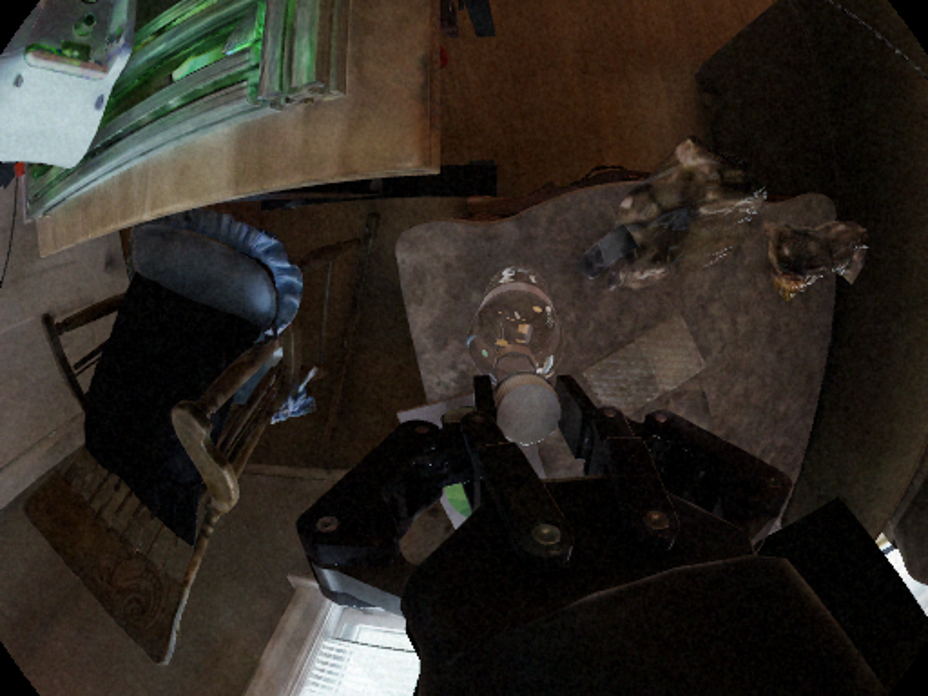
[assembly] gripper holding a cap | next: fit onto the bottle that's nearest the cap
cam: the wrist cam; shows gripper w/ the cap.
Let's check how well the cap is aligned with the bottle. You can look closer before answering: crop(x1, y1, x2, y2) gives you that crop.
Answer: crop(440, 300, 630, 490)
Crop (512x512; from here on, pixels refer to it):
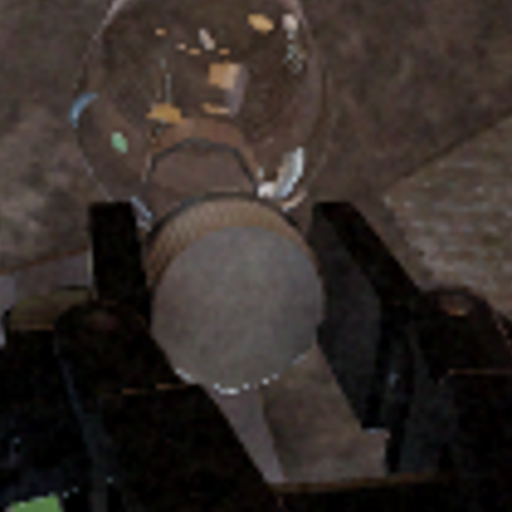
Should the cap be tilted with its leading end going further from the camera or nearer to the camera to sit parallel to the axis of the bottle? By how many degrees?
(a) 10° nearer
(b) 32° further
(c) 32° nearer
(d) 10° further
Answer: a
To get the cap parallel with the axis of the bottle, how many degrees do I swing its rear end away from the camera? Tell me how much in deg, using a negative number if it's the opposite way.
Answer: 10
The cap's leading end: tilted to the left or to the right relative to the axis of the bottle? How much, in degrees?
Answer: left, 10°
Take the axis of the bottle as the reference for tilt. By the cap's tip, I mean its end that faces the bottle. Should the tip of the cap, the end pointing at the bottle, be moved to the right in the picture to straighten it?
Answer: Yes
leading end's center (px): [222, 277]
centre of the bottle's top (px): [199, 192]
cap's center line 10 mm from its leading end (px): [233, 297]
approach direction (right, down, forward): [0.14, -0.35, 0.93]
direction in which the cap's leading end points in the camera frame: [-0.02, -0.19, 0.98]
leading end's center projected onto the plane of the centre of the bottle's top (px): [222, 186]
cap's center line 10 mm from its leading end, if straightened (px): [222, 307]
